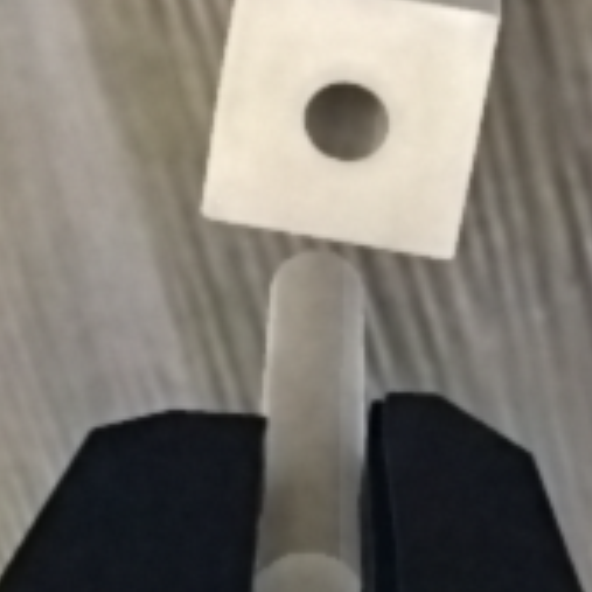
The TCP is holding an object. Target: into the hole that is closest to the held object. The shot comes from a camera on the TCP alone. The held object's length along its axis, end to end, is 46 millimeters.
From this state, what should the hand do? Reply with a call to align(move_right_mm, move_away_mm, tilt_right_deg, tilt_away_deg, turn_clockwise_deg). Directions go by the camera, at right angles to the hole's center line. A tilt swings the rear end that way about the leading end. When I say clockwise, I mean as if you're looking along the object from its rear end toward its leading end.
align(0.2, -2.0, -4, 2, 0)
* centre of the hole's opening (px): [346, 122]
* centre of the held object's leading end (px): [316, 289]
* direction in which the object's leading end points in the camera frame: [-0.04, -0.27, 0.96]
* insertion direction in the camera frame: [0.03, -0.29, 0.96]
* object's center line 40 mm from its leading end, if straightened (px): [271, 559]
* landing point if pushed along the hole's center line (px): [341, 138]
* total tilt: 4°
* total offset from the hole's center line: 0.21 cm
